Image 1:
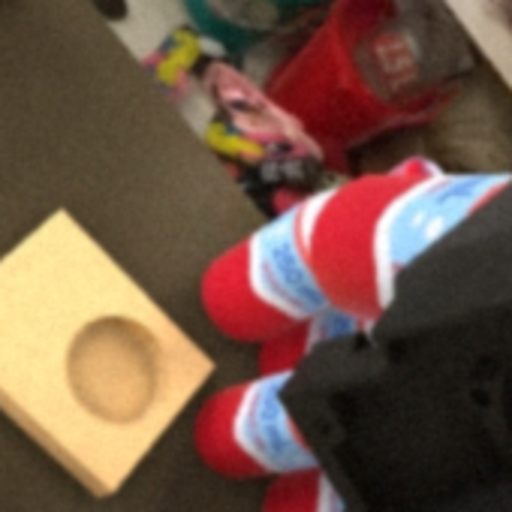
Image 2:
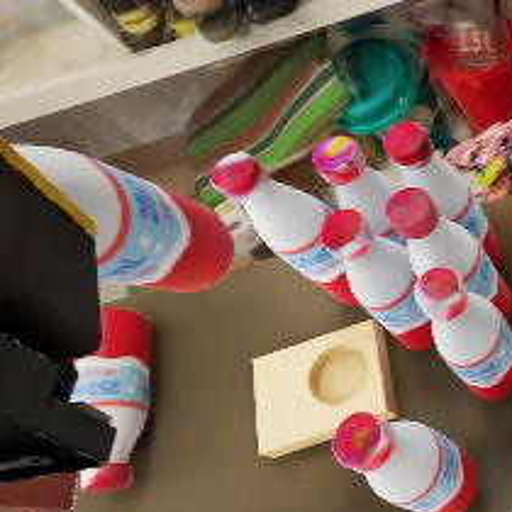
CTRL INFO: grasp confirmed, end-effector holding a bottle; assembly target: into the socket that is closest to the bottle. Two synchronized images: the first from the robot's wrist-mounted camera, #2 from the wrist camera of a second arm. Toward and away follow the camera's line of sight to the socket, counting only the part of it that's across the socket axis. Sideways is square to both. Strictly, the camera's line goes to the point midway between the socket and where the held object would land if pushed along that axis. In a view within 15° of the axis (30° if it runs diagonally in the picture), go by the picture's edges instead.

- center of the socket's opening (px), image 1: (119, 369)
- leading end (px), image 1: (368, 246)
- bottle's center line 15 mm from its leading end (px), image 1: (391, 249)
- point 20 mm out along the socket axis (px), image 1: (139, 357)
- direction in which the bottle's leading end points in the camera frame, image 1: [-0.45, -0.14, 0.88]
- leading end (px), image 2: (188, 247)
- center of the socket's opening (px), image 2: (337, 373)
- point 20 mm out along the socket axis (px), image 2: (320, 365)
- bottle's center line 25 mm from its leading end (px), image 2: (157, 238)
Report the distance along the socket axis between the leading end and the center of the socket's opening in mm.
Can't tell exactly at this size: roughly 109 to 150 mm. A closer look would help.
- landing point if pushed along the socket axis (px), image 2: (349, 344)
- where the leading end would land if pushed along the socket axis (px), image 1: (166, 357)
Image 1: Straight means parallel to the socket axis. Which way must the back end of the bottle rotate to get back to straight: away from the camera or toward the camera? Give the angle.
Away from the camera, 22°
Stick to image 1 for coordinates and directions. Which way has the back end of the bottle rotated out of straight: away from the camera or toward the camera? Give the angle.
Toward the camera, 22°
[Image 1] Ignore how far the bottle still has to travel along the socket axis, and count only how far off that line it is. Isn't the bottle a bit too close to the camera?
No
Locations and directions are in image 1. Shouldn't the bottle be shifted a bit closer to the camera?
Yes
